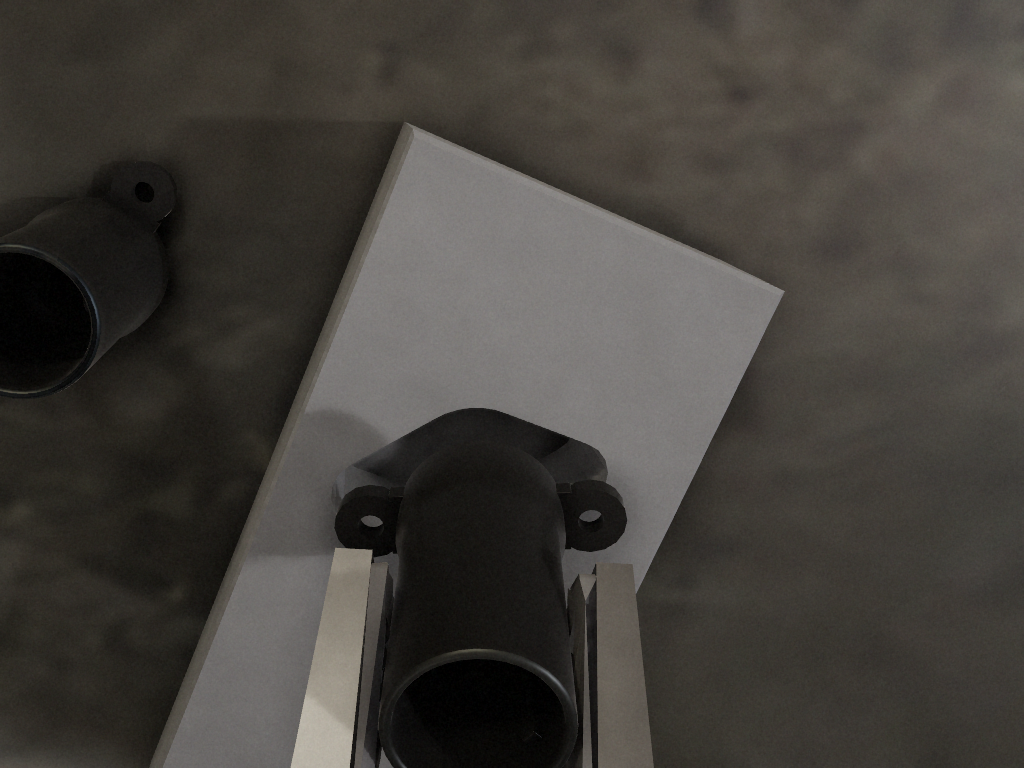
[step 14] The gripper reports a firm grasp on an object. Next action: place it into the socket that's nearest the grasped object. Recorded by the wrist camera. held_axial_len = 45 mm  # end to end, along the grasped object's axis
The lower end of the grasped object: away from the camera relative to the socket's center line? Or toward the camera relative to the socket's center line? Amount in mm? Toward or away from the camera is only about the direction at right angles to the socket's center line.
Toward, 2.1 mm
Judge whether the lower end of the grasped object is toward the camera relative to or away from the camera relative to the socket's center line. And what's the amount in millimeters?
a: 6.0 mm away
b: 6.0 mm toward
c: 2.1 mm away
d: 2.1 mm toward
d
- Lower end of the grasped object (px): (481, 513)
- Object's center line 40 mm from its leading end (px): (478, 701)
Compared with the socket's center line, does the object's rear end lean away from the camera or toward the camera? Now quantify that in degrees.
Away, 6 degrees
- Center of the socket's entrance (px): (471, 485)
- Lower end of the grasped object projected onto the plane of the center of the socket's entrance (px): (469, 473)
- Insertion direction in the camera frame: [-0.14, -0.28, 0.95]
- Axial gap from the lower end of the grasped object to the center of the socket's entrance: 16.4 mm
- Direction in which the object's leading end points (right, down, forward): [-0.02, -0.41, 0.91]
